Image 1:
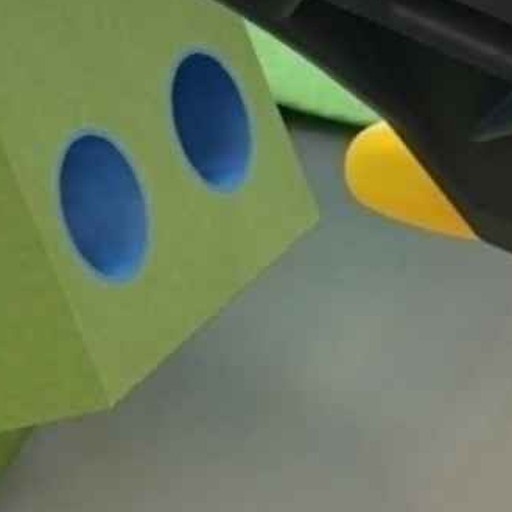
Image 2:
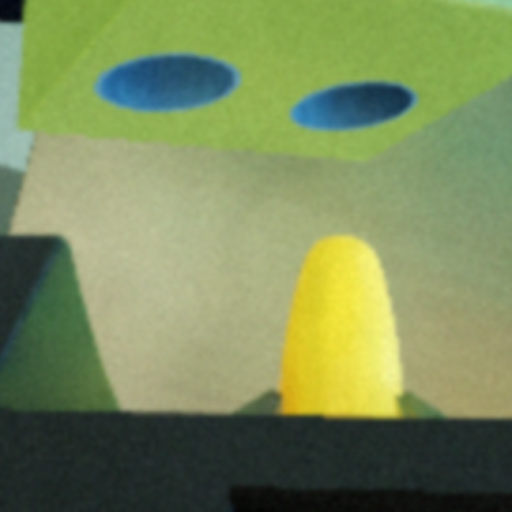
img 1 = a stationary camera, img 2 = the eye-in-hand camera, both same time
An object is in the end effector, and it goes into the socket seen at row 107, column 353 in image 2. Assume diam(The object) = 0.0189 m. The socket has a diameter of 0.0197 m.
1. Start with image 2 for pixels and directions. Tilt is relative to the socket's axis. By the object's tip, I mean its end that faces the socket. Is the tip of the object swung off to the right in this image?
Yes.
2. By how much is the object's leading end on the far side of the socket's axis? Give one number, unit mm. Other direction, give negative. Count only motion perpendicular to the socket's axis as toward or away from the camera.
+11
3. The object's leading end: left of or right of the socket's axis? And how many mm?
5 mm left
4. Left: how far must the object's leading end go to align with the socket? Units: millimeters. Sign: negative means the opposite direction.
-5
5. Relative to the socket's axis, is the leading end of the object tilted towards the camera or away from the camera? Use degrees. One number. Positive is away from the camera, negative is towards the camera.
-14
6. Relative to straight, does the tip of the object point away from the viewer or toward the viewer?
toward
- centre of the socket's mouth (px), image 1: (211, 120)
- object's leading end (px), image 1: (349, 164)
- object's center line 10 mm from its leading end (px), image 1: (414, 168)
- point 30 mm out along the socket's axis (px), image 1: (388, 74)
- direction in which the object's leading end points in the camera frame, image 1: [-0.93, -0.08, 0.35]
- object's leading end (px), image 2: (342, 235)
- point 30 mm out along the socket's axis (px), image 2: (385, 302)
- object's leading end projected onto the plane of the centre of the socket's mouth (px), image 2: (327, 134)
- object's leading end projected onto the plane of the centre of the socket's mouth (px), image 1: (249, 189)
